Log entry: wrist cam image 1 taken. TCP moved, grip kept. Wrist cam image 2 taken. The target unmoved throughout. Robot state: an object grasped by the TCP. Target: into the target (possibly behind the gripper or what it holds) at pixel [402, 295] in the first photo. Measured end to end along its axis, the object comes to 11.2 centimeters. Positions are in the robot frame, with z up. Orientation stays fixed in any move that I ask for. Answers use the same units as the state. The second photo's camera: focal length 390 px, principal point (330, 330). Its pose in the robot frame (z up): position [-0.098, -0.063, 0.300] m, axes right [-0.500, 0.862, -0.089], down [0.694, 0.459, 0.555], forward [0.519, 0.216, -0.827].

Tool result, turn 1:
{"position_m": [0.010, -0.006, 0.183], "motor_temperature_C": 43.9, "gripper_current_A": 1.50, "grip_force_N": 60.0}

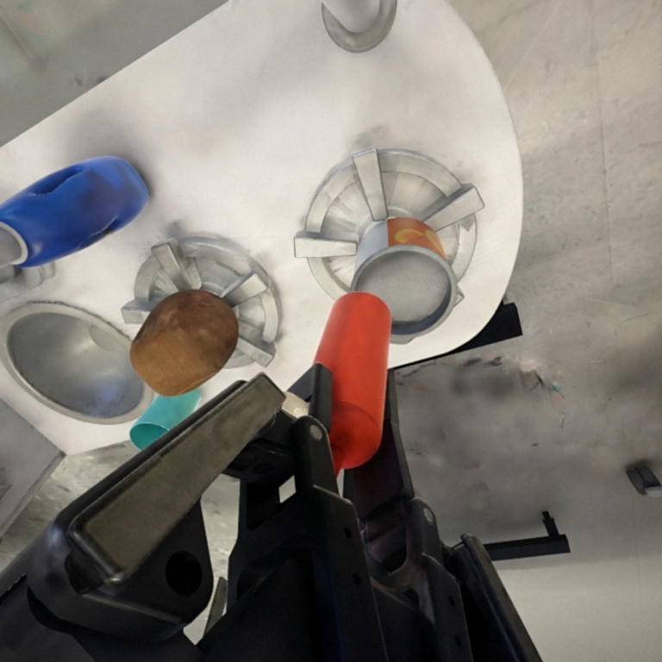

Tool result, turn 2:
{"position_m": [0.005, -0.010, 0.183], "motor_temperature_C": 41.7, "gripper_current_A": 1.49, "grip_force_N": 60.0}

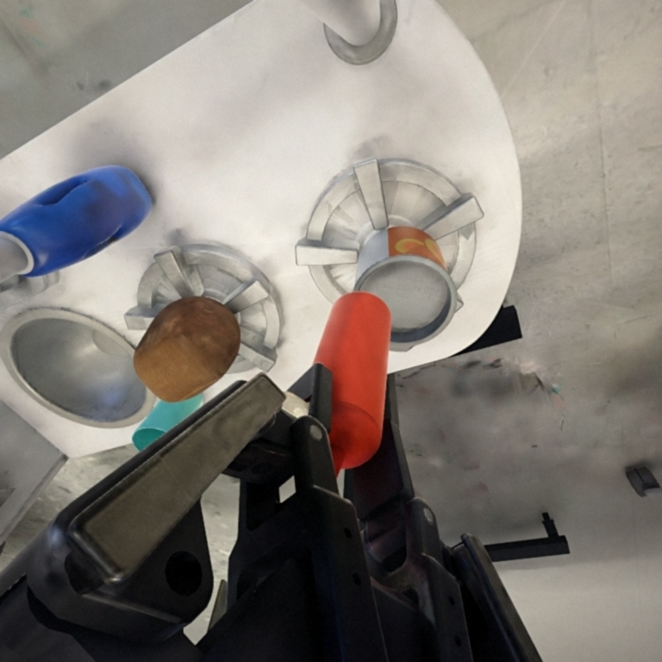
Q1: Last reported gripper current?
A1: 1.49 A

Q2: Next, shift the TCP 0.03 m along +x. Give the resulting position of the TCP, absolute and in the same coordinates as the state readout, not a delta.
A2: [0.035, -0.010, 0.183]
